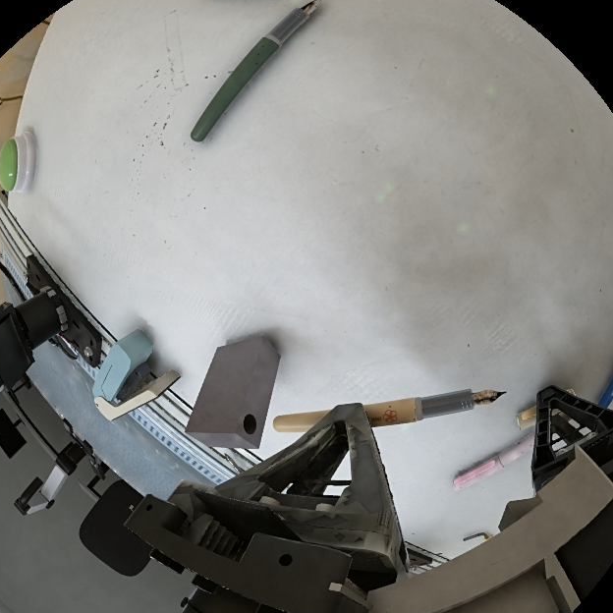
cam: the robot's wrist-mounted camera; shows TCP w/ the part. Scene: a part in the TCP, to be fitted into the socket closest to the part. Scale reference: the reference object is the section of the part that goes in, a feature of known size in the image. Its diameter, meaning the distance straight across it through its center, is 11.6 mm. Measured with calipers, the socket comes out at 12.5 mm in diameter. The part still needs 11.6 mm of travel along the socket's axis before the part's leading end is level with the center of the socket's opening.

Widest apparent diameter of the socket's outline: 21 px
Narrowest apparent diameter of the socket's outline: 13 px
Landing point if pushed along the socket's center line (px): (258, 425)
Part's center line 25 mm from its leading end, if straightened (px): (312, 421)
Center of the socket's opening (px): (250, 424)
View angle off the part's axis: 56°

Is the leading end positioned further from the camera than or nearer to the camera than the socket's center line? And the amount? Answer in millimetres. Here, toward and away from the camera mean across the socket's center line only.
9 mm further

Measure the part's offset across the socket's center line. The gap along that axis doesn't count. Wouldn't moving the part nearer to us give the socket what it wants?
Yes
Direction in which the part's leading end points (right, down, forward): [-0.85, 0.21, 0.48]
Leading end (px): (274, 424)
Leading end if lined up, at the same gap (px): (266, 423)
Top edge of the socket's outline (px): (249, 413)

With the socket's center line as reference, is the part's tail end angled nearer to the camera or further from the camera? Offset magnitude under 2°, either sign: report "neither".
neither
